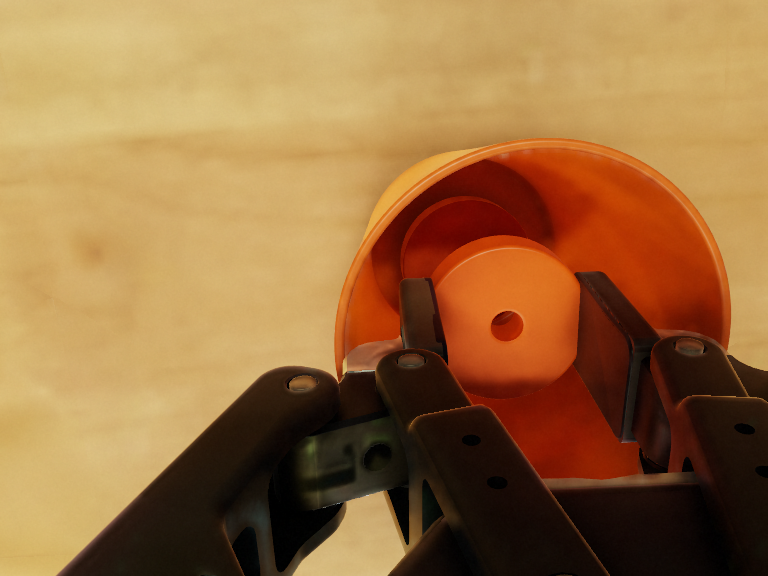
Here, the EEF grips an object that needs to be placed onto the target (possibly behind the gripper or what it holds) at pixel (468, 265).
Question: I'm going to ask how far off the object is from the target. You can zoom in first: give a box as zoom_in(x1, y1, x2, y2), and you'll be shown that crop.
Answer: zoom_in(310, 120, 650, 460)
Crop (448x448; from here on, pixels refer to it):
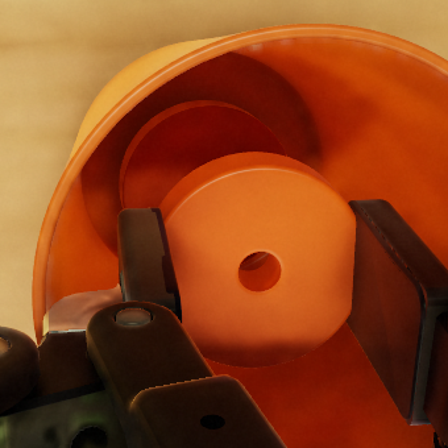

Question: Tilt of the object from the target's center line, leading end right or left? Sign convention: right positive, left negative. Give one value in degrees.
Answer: 2

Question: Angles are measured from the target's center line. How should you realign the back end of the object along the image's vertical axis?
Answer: Tilt it up

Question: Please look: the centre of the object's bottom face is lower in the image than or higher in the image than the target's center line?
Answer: Lower

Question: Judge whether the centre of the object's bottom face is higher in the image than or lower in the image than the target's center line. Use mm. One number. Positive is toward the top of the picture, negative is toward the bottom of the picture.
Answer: -2
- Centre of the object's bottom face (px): (248, 250)
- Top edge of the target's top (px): (211, 105)
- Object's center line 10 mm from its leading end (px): (258, 271)
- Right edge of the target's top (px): (294, 190)
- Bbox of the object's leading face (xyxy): [145, 150, 350, 344]
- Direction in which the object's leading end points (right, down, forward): [-0.04, -0.32, 0.95]
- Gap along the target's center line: 37 mm
